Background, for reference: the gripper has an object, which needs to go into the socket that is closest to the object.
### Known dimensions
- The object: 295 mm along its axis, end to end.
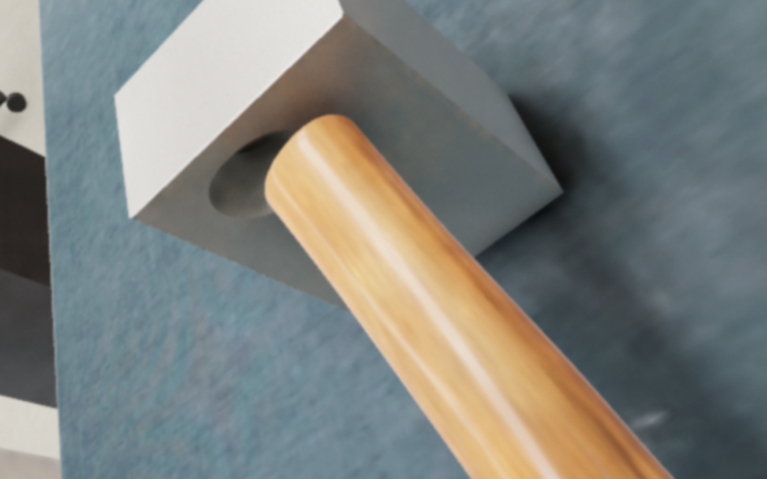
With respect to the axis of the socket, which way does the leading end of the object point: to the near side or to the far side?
far side
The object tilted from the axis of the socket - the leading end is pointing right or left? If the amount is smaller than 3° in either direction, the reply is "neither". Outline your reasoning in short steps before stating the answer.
Leading end at x=308, y=160
50 mm back along its center line: x=418, y=289
If it were straight, that would be at x=363, y=328
The difference has a component of 62.9 px right
At about 4.9 px/mm, that's 62.9 / 4.9 = 12.8 mm
Its tail end leans asin(12.8 / 50) = 15° that way, so its leading end points left
So: left
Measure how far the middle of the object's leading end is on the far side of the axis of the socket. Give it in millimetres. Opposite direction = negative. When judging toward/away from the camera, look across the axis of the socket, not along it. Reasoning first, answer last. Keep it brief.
Leading end at x=308, y=160, socket at x=267, y=176
Gap along the axis ≈ 10.0 mm
Pushed straight in, it lands at x=299, y=133
Its miss has a component of 32.6 px to the near side
Scale that way ≈ 2.79 px/mm
Offset = 32.6 / 2.79 = 11.7 mm
So: -11.7
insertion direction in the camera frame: [-0.25, -0.75, 0.61]
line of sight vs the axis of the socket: 46°
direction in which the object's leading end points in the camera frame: [-0.48, -0.59, 0.65]
